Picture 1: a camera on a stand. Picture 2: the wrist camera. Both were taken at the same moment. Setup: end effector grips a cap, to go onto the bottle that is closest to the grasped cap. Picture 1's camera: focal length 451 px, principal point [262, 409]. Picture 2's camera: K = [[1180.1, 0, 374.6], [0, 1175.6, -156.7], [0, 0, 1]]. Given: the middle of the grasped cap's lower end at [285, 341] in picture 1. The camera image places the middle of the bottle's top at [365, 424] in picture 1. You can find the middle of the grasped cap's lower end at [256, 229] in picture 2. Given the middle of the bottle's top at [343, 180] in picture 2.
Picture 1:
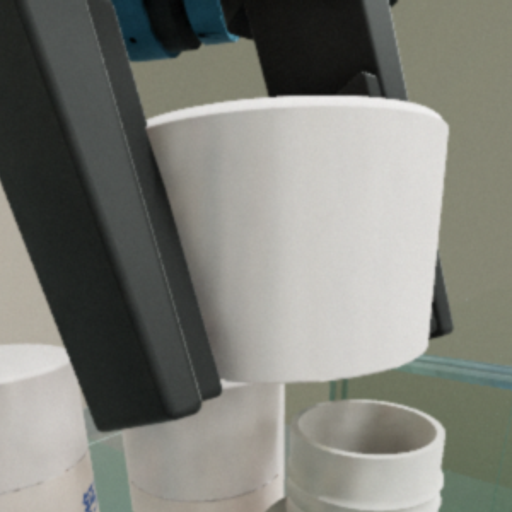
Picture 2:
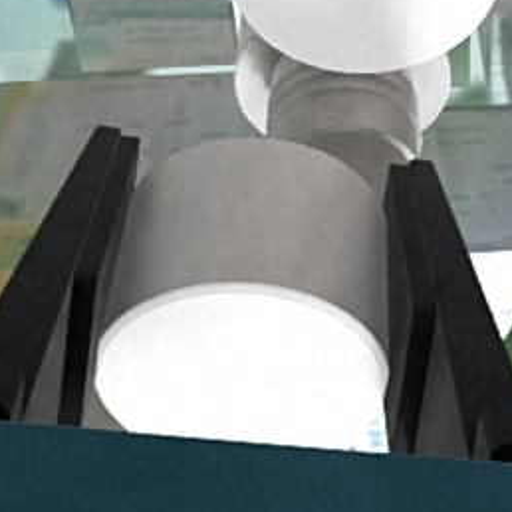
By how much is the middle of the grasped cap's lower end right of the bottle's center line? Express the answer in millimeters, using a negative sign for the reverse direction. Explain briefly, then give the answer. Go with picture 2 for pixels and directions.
Leading end at [256, 229], bottle at [343, 180]
Gap along the axis ≈ 16.0 mm
Pushed straight on, it lands at [261, 152]
Its miss has a component of 82.8 px left
Scale that way ≈ 5.95 px/mm
Offset = 82.8 / 5.95 = 13.9 mm
=> -13.9
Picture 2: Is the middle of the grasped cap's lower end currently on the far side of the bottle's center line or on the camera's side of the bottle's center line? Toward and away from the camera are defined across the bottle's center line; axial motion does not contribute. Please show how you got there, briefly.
Picture 2: leading end at [256, 229], bottle at [343, 180]
Picture 1: leading end at [285, 341], bottle at [365, 424]
Let g be the gap along the axis, d the offset away from picture 2's camera, and s the offset to the right in picture 2
s ≈ -13.9 mm
In picture 2 it looks 7.1 mm out along the axis: 0.74 g + 0.67 d + 0.03 s = 7.1
In picture 1 it looks 11.5 mm out along the axis: 0.92 g - 0.19 d + 0.33 s = 11.5
Solving: g = 16.1 mm, d = -6.6 mm
=> Camera's side
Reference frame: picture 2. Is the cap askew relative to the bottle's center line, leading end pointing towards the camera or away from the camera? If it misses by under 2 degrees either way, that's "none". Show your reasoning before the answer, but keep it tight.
If it were straight, the cap would be seen about 50° from end-on
It's seen about 50° from end-on
Its back end leans 50 - 50 = 0°
=> none
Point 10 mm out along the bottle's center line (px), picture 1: [369, 369]
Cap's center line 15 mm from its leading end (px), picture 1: [282, 234]
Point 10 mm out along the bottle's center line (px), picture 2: [344, 227]
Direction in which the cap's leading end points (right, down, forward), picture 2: [-0.01, -0.52, 0.85]
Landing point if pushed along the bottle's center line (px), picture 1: [284, 439]
